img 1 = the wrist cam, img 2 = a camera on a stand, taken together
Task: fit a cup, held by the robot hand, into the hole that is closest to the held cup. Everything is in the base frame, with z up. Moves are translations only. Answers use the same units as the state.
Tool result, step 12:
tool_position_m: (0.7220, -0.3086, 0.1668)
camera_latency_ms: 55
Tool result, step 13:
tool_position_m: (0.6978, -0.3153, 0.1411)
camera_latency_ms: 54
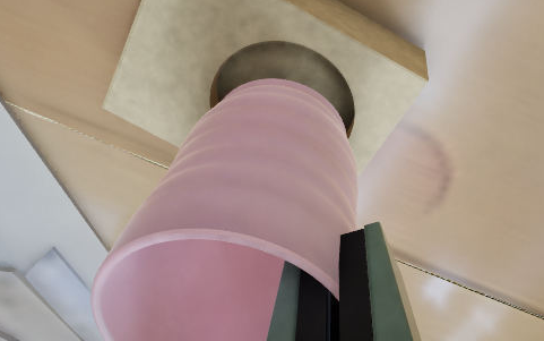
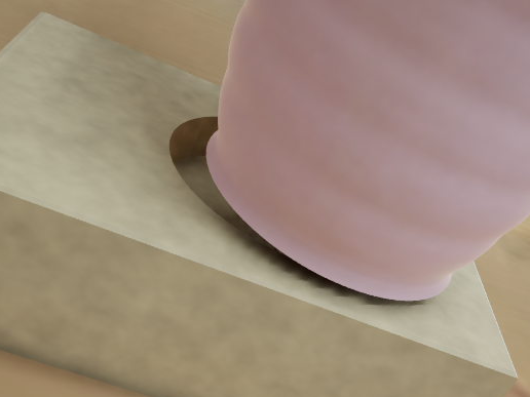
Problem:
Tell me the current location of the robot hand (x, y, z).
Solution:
(0.6978, -0.3153, 0.1411)
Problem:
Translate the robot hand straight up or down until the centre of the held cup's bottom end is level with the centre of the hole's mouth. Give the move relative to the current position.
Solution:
(0.0000, 0.0000, -0.0027)
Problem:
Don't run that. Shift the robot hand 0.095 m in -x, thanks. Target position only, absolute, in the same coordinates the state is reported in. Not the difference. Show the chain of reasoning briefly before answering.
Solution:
Now at (0.6978, -0.3153, 0.1411)
Move by (-0.0950, 0.0000, 0.0000)
x: 0.6978 - 0.0950 = 0.6028
y: -0.3153 + 0.0000 = -0.3153
z: 0.1411 + 0.0000 = 0.1411
So: (0.6028, -0.3153, 0.1411)
